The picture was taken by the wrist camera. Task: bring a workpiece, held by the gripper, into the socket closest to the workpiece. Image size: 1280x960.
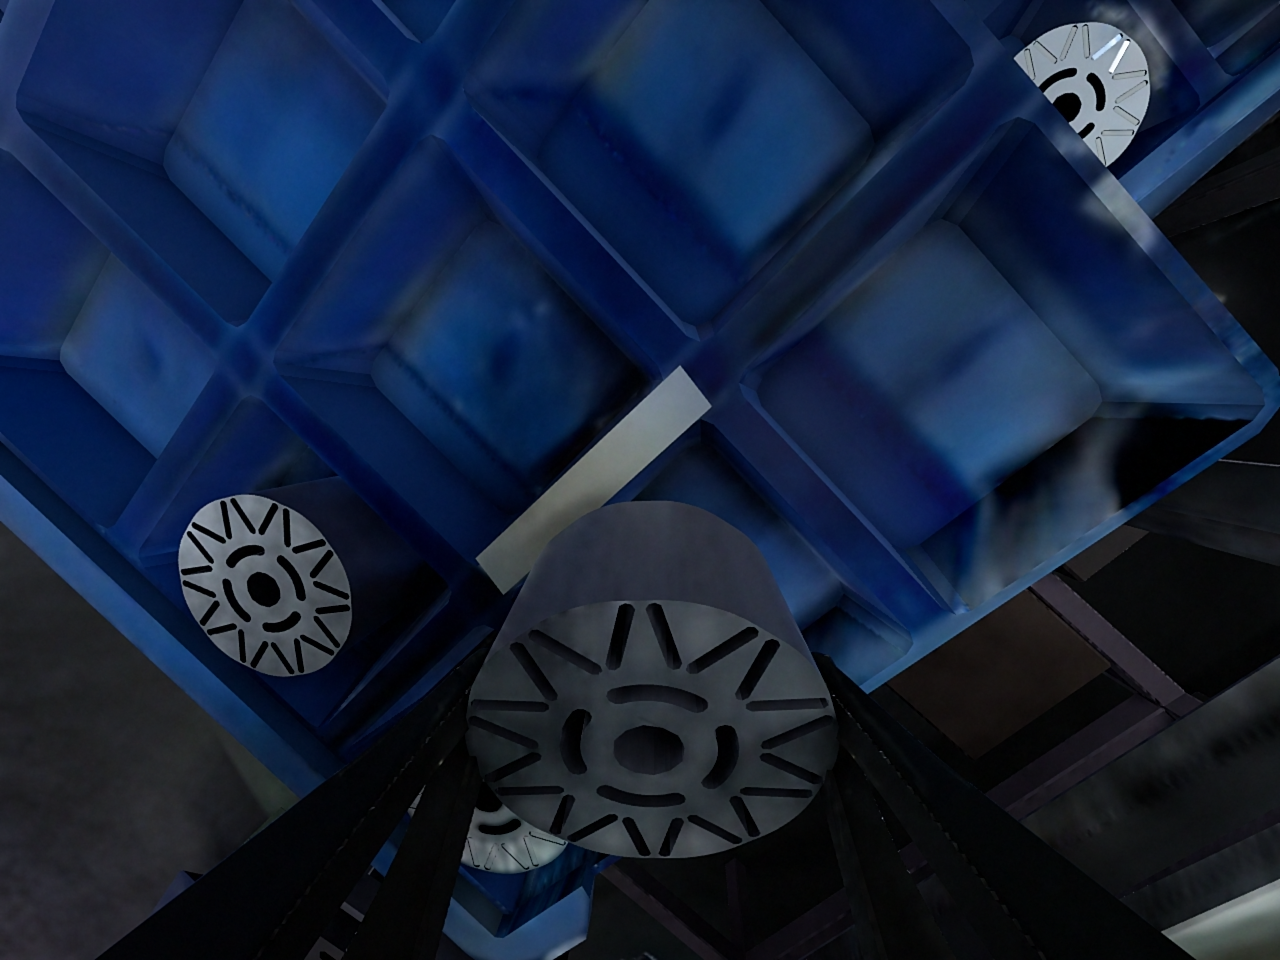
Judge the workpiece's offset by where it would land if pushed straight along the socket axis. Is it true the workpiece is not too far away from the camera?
Yes
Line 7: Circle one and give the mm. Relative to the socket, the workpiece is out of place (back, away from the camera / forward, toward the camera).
Forward, toward the camera, 13.5 mm
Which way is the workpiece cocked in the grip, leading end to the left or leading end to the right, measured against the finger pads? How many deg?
Right, 0.9°
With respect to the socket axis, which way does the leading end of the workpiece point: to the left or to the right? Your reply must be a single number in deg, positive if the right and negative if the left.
-5.3
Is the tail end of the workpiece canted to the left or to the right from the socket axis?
Right
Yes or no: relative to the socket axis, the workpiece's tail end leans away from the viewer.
Yes
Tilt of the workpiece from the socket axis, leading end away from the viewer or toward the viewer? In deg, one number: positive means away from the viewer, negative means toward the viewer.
-10.6
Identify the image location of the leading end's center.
(650, 613)
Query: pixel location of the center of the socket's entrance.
(700, 620)
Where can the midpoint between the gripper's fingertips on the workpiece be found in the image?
(649, 668)
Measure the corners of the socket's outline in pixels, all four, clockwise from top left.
(503, 598), (700, 410), (922, 643), (701, 794)
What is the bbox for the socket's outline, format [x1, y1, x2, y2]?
[503, 410, 922, 794]
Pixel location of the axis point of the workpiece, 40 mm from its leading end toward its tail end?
(648, 747)
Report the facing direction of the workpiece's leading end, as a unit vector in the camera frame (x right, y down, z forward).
[0.03, -0.36, 0.93]
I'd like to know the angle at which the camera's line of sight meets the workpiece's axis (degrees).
40.1°
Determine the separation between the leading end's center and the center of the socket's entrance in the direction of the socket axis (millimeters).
22.8 mm
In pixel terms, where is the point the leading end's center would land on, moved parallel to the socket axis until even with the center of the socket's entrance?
(656, 580)
